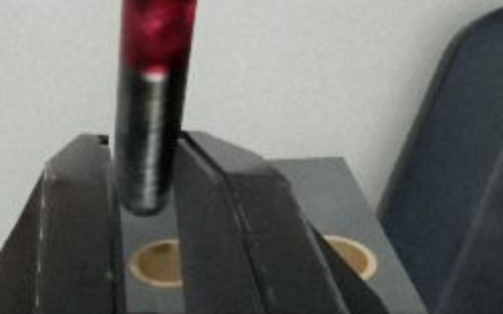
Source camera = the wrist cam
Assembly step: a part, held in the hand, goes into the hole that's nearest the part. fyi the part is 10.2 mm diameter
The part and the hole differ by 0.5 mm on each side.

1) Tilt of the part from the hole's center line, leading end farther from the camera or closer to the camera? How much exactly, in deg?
16° farther
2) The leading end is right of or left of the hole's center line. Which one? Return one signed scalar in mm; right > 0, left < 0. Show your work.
Leading end at (141, 197), hole at (169, 262)
Gap along the axis ≈ 13.2 mm
Pushed straight in, it lands at (147, 263)
Its miss has a component of 21.3 px left
Scale that way ≈ 5.72 px/mm
Offset = 21.3 / 5.72 = 3.7 mm
Final answer: -3.7
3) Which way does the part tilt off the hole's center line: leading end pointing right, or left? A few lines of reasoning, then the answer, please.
Leading end at (141, 197)
30 mm back along its center line: (154, 47)
If it were straight, that would be at (125, 26)
The difference has a component of 27.0 px right
At about 6.76 px/mm, that's 27.0 / 6.76 = 4.0 mm
Its back end leans asin(4.0 / 30) = 8° that way, so its leading end points left
Final answer: Left
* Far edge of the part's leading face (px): (141, 176)
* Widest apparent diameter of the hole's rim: 65 px
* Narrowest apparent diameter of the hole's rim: 38 px
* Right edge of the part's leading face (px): (172, 198)
